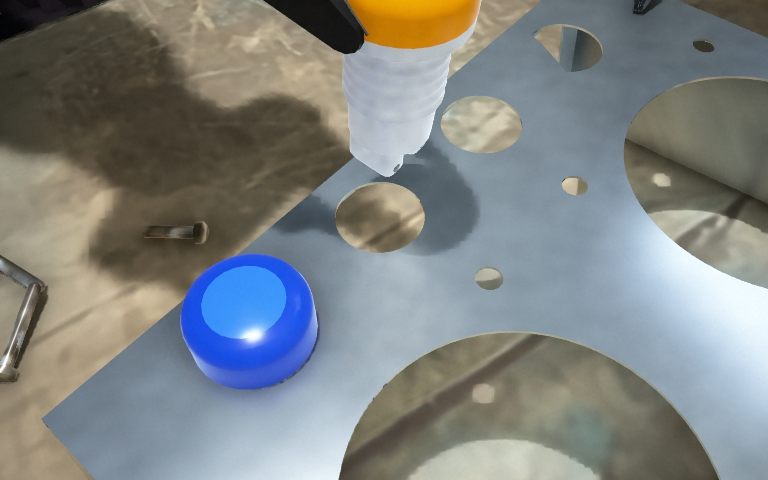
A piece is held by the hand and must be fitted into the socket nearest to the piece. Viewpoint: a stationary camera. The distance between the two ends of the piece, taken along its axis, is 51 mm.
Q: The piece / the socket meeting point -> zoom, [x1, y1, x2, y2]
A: [200, 0, 640, 440]
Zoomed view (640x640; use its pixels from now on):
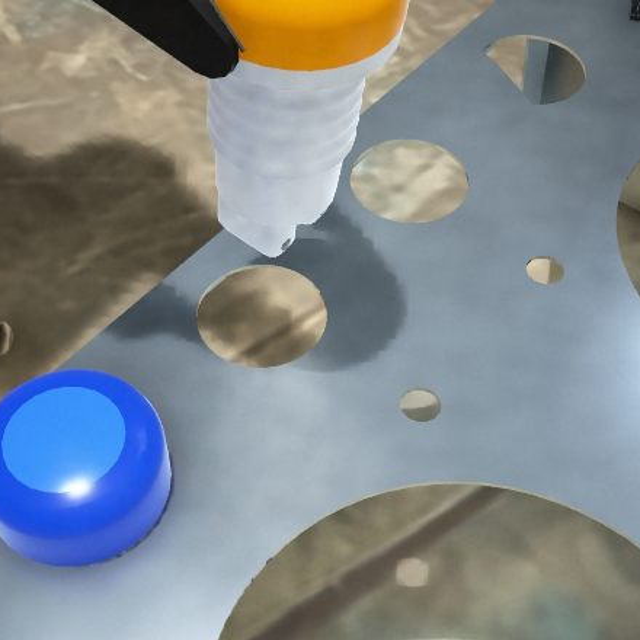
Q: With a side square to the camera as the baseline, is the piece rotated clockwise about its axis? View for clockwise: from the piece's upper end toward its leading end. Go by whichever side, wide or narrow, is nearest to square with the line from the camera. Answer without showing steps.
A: yes
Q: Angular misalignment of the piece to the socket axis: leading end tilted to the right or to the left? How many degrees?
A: 4° left
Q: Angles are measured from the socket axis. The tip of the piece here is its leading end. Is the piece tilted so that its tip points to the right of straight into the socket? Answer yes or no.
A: no
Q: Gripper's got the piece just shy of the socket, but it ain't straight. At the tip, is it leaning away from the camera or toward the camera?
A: Away
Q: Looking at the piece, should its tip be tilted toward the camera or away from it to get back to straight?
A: toward
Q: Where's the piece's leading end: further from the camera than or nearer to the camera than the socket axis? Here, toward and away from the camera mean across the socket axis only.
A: further
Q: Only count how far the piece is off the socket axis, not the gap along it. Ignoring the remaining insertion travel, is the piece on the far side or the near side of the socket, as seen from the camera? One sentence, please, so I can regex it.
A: It is on the far side.
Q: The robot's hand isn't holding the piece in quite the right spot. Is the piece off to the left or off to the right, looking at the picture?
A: It's off to the right.
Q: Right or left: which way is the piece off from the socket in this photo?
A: It's off to the right.
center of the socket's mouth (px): (261, 314)
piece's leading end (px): (272, 220)
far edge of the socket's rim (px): (260, 264)
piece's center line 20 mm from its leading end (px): (281, 123)
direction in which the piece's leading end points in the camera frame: [-0.06, 0.56, 0.83]
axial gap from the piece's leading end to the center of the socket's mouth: 18.3 mm
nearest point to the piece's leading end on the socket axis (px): (258, 239)
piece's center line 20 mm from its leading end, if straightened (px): (270, 119)
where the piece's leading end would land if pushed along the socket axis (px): (273, 296)
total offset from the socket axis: 4.3 mm
